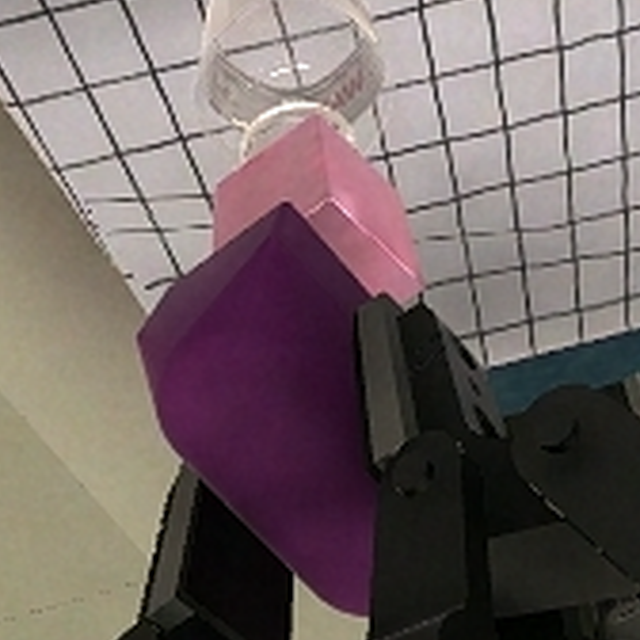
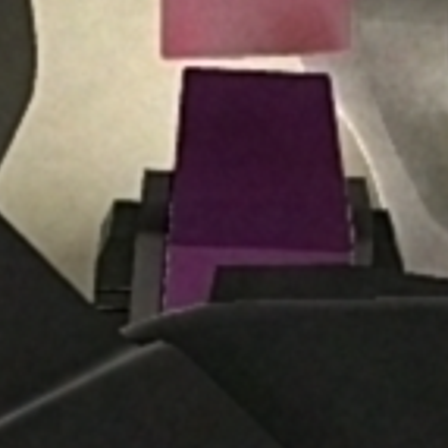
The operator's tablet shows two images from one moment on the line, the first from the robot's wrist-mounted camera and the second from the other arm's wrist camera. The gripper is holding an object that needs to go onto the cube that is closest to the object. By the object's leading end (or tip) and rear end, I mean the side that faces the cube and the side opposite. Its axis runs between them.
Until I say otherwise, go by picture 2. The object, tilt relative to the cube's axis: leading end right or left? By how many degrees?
right, 6°
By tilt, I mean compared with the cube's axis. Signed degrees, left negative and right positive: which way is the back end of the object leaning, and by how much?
-6°
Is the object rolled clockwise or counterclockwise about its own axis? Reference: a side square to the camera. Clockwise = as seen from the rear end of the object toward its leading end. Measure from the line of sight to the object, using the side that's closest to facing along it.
clockwise
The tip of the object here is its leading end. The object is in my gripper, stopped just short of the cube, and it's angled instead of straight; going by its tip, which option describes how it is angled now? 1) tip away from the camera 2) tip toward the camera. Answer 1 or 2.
2
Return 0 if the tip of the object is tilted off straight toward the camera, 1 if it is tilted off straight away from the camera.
0
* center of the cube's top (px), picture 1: (321, 287)
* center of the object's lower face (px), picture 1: (327, 360)
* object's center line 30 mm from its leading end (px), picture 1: (318, 471)
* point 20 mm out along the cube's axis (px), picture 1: (328, 362)
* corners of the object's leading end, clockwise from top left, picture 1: (161, 290), (289, 195), (484, 426), (362, 506)
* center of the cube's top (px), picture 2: (255, 44)
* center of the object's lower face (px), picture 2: (259, 148)
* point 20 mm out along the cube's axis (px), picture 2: (257, 152)
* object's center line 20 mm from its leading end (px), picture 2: (250, 241)
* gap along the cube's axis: 19.1 mm
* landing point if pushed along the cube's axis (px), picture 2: (256, 44)
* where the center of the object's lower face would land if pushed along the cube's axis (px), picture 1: (321, 288)
